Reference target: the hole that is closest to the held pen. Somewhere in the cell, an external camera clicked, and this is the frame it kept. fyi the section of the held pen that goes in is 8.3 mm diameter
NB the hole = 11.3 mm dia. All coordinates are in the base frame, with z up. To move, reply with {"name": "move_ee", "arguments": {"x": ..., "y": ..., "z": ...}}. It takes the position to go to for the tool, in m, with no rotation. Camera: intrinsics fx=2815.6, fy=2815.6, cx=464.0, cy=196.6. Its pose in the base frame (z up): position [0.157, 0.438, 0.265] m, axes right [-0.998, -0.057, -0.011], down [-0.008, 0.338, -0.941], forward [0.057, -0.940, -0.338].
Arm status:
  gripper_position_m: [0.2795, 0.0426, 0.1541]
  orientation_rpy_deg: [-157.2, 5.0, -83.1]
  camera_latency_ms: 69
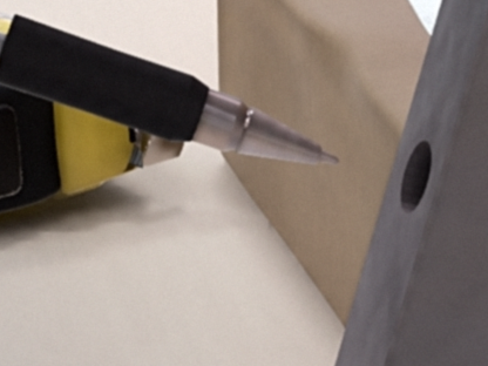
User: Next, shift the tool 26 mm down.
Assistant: {"name": "move_ee", "arguments": {"x": 0.2795, "y": 0.0426, "z": 0.1281}}

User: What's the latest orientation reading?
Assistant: [-157.2, 5.0, -83.1]

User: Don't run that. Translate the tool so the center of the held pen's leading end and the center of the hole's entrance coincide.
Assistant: {"name": "move_ee", "arguments": {"x": 0.2675, "y": 0.0461, "z": 0.1530}}
